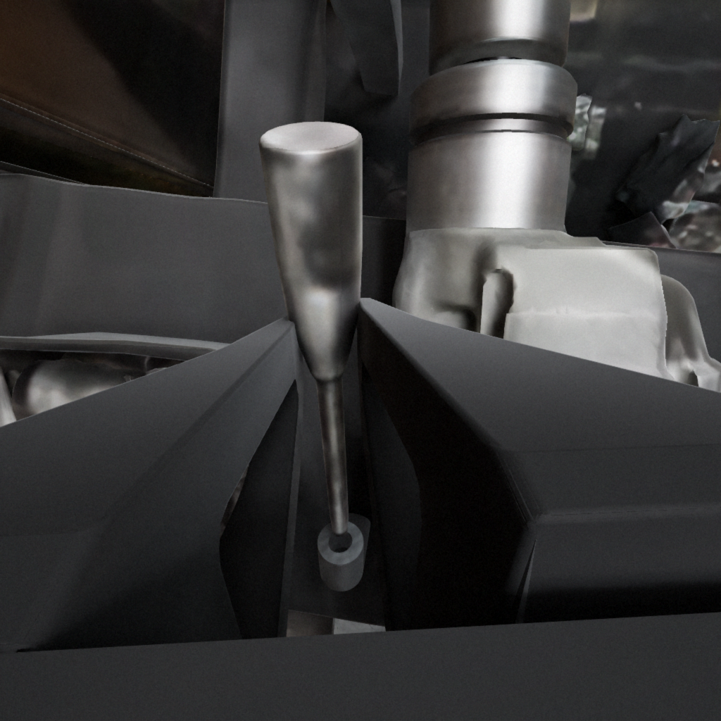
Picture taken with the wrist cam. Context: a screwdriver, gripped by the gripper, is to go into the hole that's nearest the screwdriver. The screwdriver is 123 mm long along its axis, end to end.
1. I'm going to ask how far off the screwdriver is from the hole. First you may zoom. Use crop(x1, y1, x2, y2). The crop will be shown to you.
crop(300, 470, 400, 570)
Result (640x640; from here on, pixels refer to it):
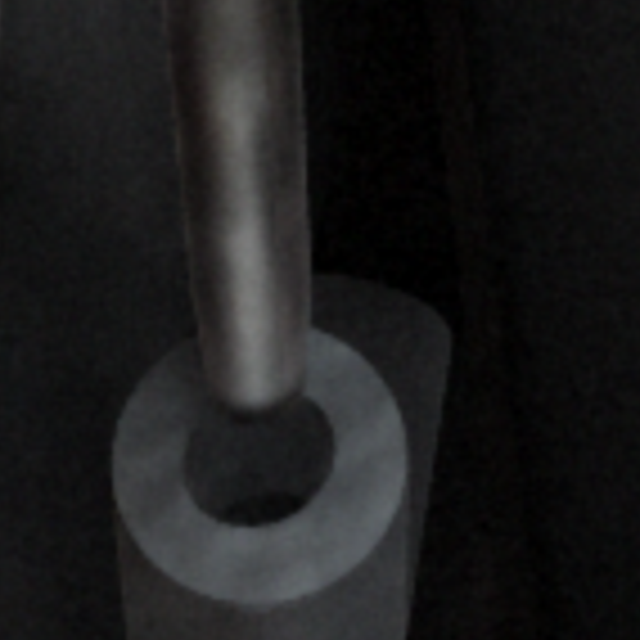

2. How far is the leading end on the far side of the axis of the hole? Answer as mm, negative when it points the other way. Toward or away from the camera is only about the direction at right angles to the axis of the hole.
+3.0

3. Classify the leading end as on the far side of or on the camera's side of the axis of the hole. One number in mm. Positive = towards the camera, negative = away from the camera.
-3.0

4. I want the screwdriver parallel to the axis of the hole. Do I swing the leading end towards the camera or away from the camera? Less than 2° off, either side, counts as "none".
towards

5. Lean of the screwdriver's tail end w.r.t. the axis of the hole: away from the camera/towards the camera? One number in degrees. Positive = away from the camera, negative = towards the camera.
-2.7

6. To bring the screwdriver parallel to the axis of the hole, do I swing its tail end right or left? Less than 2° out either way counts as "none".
none
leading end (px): (259, 386)
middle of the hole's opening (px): (259, 456)
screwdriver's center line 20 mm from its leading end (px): (246, 191)
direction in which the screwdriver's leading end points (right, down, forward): [0.00, 0.71, 0.70]
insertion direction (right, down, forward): [-0.01, 0.74, 0.67]
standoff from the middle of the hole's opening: 1.3 mm
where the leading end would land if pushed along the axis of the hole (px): (259, 399)
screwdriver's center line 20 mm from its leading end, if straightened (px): (250, 173)
